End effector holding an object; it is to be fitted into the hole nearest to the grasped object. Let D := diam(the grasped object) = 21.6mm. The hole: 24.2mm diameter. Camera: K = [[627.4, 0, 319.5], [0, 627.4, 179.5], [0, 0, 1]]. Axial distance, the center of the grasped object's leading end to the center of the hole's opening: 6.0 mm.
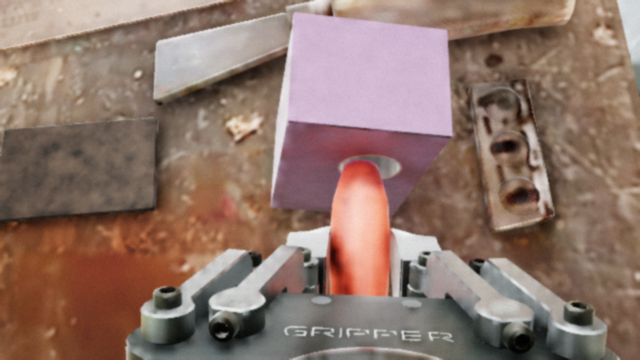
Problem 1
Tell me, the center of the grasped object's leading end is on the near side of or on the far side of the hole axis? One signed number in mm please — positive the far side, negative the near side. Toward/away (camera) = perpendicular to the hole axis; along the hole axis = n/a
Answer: -13
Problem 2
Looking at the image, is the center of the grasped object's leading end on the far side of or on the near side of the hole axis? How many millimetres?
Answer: near side, 13 mm
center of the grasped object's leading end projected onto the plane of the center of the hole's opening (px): [360, 155]
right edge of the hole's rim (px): [399, 168]
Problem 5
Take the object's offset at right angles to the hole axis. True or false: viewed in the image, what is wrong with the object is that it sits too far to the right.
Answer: False
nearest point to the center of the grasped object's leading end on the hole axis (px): [369, 181]
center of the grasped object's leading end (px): [360, 169]
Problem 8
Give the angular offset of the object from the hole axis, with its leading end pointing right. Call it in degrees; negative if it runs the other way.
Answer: 0
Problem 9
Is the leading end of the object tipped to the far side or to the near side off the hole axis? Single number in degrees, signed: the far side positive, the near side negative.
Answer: 9
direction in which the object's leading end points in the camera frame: [0.05, -0.85, 0.52]
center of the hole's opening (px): [369, 168]
